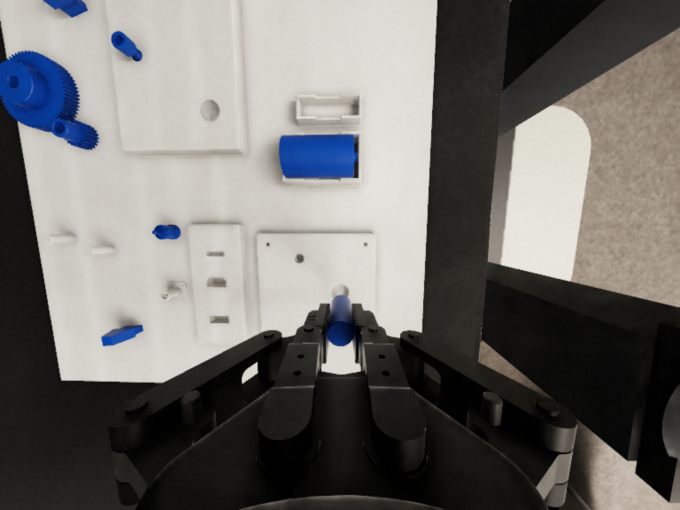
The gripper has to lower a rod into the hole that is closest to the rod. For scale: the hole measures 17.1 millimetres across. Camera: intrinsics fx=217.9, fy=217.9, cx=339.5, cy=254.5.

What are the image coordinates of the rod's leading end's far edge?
(340, 313)

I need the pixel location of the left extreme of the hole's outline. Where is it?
(330, 291)

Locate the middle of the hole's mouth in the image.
(339, 292)

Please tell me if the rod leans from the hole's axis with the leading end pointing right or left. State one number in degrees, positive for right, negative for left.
-1

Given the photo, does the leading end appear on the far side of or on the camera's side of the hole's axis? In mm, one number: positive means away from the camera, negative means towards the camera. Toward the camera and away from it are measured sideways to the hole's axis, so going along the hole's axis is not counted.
2

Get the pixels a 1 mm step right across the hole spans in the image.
1.1

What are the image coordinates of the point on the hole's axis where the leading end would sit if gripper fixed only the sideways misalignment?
(338, 302)

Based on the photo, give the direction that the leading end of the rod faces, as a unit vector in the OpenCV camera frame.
[0.01, -0.14, 0.99]

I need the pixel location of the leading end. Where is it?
(341, 304)

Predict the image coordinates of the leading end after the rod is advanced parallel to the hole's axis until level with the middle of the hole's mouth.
(342, 294)
